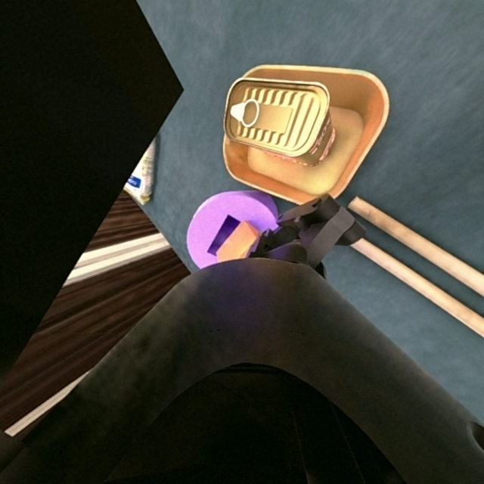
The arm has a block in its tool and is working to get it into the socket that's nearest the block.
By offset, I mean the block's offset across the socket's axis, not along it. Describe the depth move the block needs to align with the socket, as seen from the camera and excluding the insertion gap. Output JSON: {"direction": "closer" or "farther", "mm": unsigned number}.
{"direction": "closer", "mm": 5.0}
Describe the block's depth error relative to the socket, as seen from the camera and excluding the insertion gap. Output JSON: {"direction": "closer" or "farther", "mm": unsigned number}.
{"direction": "farther", "mm": 5.0}
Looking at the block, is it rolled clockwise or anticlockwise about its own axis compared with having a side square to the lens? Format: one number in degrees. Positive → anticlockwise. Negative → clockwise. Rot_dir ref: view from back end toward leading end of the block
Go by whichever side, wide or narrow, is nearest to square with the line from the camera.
21.8
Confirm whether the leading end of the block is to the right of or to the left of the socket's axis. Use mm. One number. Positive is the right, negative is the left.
10.1
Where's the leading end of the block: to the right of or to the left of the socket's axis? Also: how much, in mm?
right, 10.1 mm
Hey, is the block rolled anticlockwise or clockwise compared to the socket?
clockwise
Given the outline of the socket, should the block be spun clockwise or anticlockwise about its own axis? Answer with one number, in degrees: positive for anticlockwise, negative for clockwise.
9.5
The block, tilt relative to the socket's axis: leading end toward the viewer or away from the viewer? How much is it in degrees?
toward, 3.1°
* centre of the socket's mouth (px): (235, 243)
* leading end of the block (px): (244, 246)
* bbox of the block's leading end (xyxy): [215, 218, 271, 269]
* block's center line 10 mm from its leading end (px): (246, 250)
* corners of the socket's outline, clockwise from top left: (228, 214), (264, 234), (241, 267), (206, 252)
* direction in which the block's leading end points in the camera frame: [-0.25, -0.43, 0.87]
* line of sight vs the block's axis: 32.0°
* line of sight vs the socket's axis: 26.0°
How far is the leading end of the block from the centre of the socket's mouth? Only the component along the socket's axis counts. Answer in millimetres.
Hard to tell from this far: about 0 to 21 mm. A closer look would settle it.
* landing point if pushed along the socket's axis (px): (243, 244)
